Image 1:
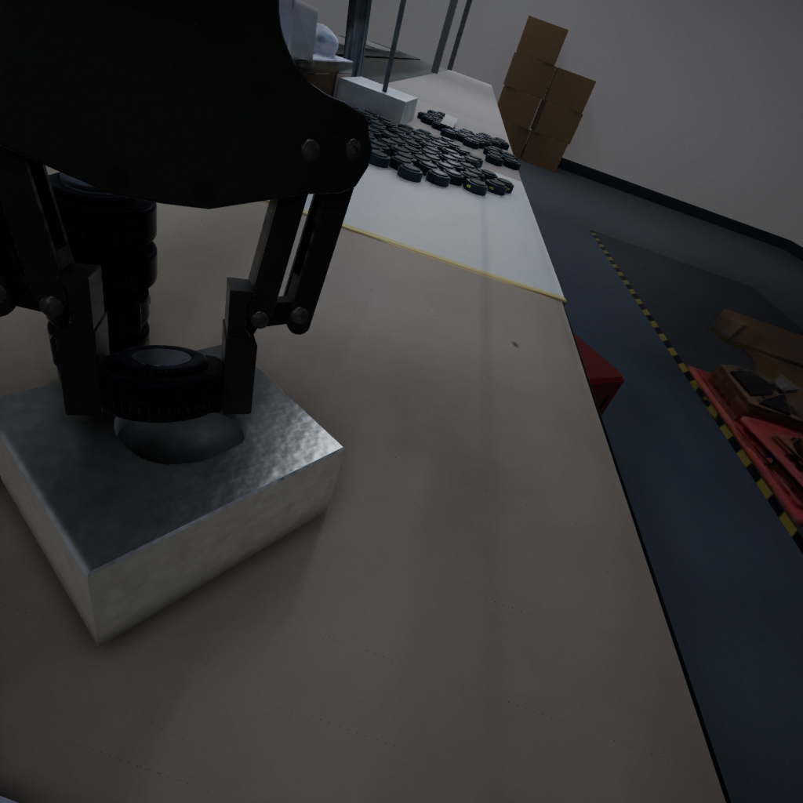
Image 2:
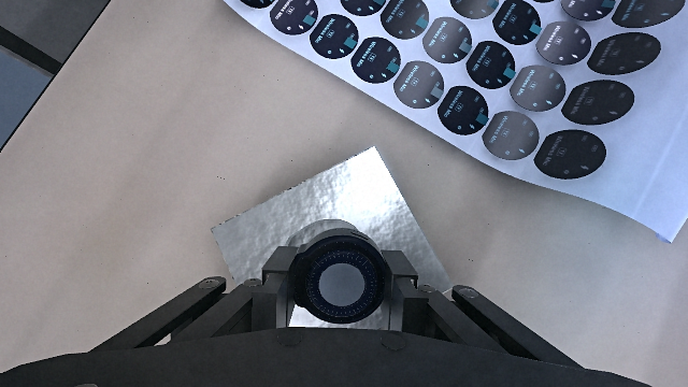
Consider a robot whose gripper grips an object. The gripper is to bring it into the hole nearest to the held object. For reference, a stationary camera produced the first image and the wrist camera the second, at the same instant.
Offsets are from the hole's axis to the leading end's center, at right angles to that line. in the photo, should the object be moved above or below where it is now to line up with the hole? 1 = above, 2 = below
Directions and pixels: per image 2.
1

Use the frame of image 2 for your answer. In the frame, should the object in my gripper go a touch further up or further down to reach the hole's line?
up

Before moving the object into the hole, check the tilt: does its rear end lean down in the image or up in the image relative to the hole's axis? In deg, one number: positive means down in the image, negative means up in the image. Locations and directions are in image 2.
+17

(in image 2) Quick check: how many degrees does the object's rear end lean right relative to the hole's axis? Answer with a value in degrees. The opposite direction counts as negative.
+1

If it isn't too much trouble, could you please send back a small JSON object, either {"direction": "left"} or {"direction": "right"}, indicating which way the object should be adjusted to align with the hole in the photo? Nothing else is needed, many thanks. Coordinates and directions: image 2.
{"direction": "left"}

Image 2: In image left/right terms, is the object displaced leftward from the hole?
No
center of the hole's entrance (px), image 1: (184, 421)
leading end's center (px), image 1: (166, 400)
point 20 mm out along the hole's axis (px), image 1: (186, 363)
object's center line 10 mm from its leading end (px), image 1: (166, 364)
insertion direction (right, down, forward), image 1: [-0.28, 0.76, 0.58]
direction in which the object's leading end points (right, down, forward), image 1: [-0.16, 0.92, 0.36]
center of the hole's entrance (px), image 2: (327, 262)
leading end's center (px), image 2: (338, 268)
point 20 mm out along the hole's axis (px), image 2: (323, 268)
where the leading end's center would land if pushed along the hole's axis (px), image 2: (339, 266)
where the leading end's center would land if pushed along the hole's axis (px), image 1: (166, 418)
